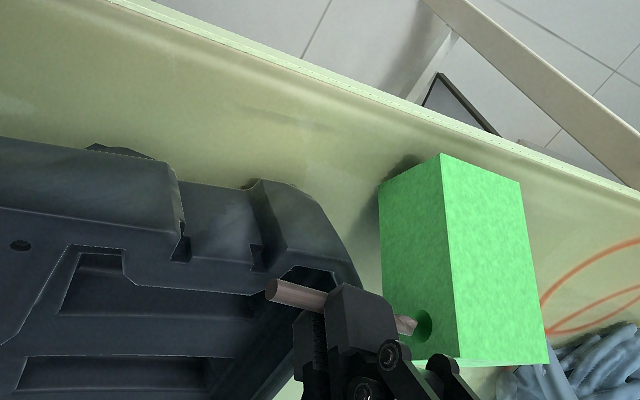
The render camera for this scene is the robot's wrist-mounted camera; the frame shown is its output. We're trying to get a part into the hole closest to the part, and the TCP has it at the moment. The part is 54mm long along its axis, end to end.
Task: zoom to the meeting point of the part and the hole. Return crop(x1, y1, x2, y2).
crop(360, 280, 460, 380)
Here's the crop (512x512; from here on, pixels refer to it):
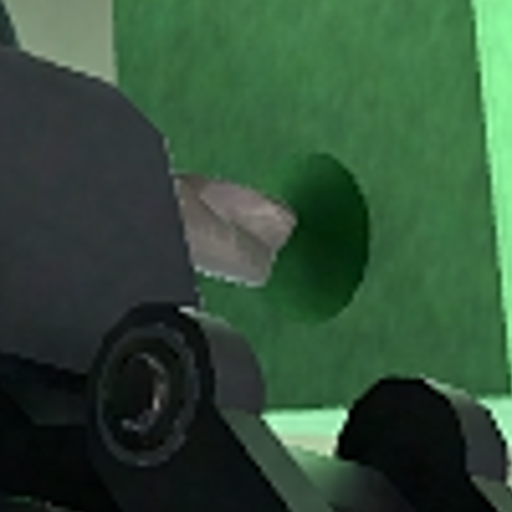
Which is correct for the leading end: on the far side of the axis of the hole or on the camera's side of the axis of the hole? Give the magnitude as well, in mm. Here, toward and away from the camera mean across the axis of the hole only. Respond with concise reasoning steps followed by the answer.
Leading end at (280, 242), hole at (308, 237)
Gap along the axis ≈ 5.1 mm
Pushed straight in, it lands at (340, 249)
Its miss has a component of 32.7 px towards the camera
Scale that way ≈ 11.8 px/mm
Offset = 32.7 / 11.8 = 2.8 mm
Final answer: camera's side, 2.8 mm
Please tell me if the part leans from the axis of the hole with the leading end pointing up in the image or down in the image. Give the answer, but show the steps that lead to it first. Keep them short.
Leading end at (280, 242)
10 mm back along its center line: (166, 212)
If it were straight, that would be at (156, 229)
The difference has a component of 18.6 px up in the image
At about 17.65 px/mm, that's 18.6 / 17.65 = 1.1 mm
Its tail end leans asin(1.1 / 10) = 6° that way, so its leading end points down in the image
Final answer: down
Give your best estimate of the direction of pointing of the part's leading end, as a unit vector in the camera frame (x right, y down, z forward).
[0.77, 0.33, 0.55]
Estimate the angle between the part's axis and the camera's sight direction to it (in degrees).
42°
